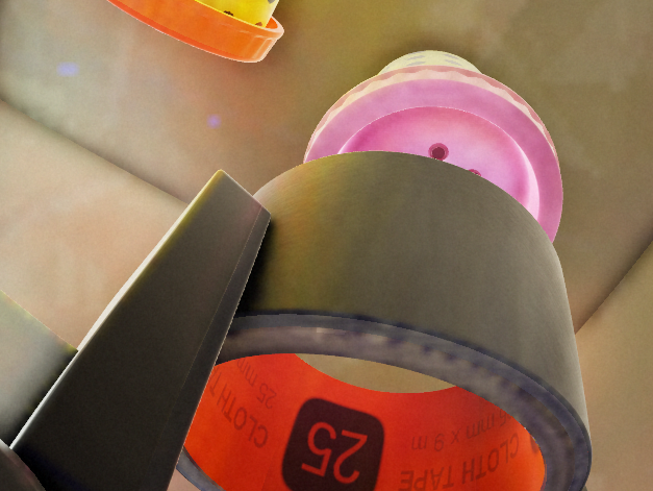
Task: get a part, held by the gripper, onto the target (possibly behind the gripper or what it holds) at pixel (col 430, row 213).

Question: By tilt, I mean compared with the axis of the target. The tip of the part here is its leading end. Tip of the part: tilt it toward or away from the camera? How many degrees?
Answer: Away, 4°

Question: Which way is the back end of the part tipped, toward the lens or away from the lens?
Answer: Away from the lens

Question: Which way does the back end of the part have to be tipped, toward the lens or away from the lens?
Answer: Toward the lens

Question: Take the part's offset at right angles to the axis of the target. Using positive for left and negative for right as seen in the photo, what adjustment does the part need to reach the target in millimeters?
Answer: -5.6 mm

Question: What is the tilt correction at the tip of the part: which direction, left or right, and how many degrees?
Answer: Left, 3°

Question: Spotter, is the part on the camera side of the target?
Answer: Yes
